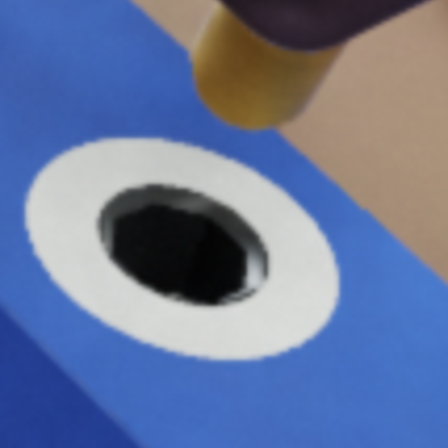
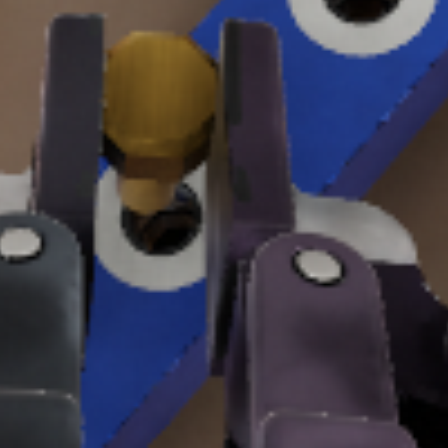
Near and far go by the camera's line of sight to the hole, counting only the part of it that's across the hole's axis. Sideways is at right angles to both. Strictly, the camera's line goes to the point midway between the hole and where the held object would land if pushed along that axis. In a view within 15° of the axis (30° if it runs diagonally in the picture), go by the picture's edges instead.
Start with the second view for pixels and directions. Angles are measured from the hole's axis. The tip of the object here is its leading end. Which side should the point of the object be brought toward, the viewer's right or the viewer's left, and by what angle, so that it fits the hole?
The viewer's right, 12.7°
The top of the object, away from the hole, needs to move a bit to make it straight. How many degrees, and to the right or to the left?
12.7° to the left
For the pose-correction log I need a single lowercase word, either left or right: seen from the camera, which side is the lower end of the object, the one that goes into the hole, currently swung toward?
left
